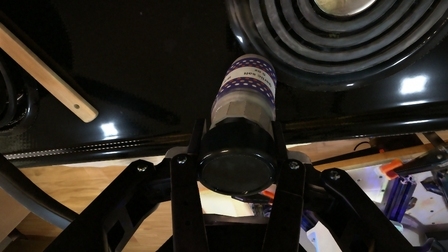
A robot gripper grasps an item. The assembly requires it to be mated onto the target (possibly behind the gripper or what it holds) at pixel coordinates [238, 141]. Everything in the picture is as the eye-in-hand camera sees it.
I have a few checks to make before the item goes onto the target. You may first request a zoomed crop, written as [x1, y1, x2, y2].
[170, 100, 290, 220]
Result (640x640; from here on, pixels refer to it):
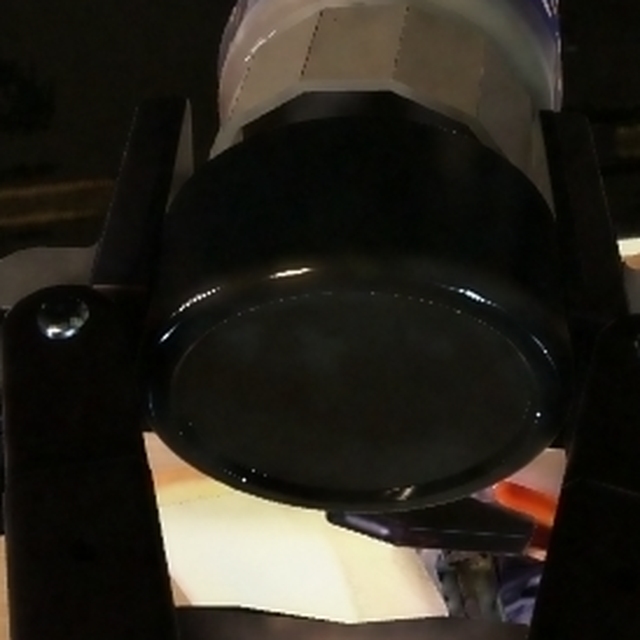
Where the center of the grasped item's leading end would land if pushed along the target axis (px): (367, 224)
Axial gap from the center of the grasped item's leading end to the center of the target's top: 5.2 mm

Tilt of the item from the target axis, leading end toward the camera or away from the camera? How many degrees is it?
Toward, 9.2°

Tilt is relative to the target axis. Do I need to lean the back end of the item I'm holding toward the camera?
Yes.

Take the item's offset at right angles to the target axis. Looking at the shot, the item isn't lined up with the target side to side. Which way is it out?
Right

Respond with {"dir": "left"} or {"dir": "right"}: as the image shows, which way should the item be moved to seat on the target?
{"dir": "left"}
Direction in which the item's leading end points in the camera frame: [0.07, -0.70, 0.71]

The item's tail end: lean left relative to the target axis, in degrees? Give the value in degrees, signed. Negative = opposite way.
-7.0

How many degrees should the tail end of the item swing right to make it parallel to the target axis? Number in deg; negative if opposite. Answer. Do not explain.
-7.0
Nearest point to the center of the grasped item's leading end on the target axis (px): (356, 247)
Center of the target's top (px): (362, 220)
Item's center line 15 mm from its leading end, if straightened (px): (343, 341)
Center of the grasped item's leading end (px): (361, 251)
